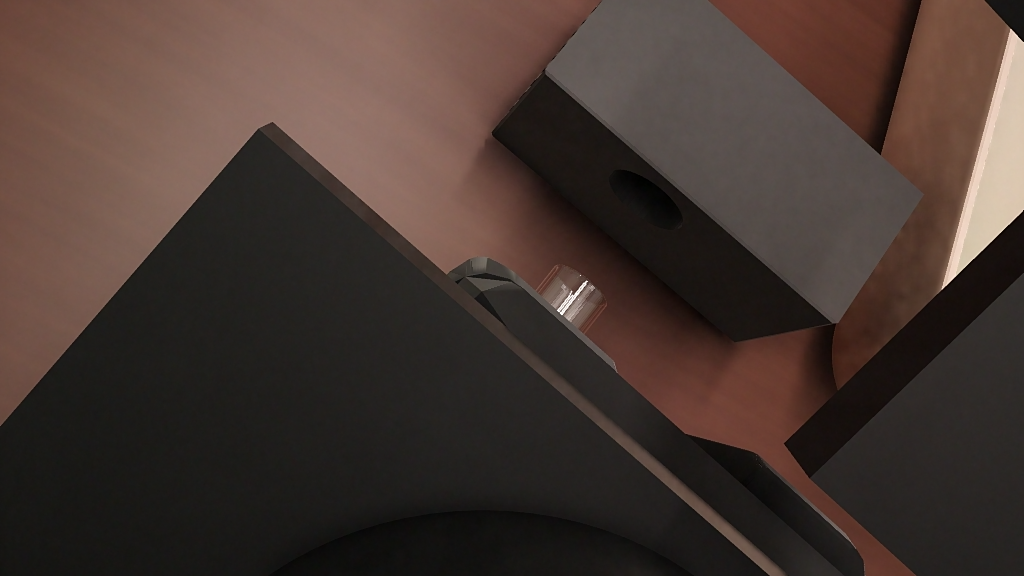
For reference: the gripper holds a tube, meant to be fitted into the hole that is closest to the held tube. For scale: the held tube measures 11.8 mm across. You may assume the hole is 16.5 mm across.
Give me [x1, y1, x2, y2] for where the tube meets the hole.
[490, 70, 750, 330]
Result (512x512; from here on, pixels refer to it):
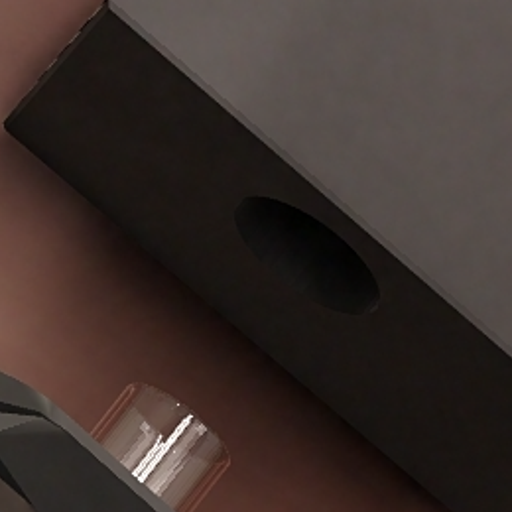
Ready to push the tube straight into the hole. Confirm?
Yes. It's lined up and straight, so slide it straight in.
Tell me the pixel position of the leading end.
[179, 424]
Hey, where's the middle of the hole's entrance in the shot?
[305, 256]
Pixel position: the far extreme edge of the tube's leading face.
[167, 439]
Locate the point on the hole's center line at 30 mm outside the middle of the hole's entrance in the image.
[120, 499]
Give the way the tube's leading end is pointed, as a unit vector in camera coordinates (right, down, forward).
[0.61, -0.75, 0.26]
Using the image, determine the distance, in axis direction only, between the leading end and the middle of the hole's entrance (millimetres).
21.0 mm
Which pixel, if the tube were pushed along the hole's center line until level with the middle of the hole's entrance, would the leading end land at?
[307, 256]
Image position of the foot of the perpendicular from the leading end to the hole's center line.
[178, 424]
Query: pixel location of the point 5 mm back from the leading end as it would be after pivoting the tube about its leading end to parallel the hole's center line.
[147, 466]
